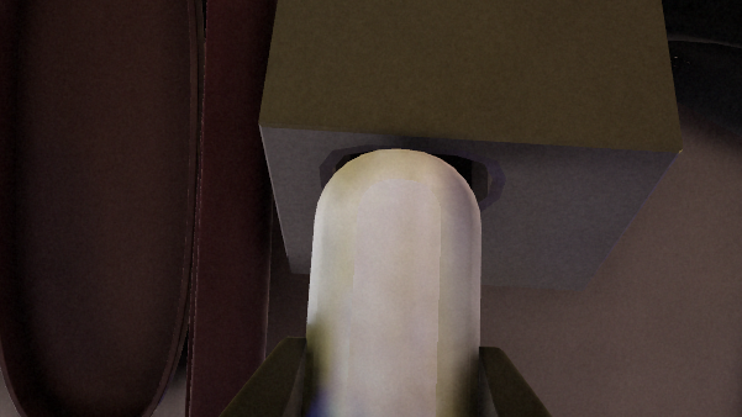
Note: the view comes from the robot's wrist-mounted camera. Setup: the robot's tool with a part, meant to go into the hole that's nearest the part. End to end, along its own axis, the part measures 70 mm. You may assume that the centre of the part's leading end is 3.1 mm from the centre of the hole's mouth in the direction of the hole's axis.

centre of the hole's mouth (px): (411, 183)
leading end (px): (400, 154)
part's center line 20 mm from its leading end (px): (394, 294)
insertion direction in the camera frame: [0.05, -0.87, 0.50]
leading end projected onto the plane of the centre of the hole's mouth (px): (401, 136)
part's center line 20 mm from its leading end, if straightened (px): (393, 286)

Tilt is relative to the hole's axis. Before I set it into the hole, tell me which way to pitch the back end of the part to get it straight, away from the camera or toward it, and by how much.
Toward the camera by 13°

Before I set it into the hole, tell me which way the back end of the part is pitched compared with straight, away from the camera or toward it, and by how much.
Away from the camera by 13°

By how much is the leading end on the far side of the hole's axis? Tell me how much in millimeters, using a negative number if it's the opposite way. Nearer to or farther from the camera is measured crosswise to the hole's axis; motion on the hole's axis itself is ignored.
-14.7

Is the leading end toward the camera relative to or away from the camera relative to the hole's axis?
toward
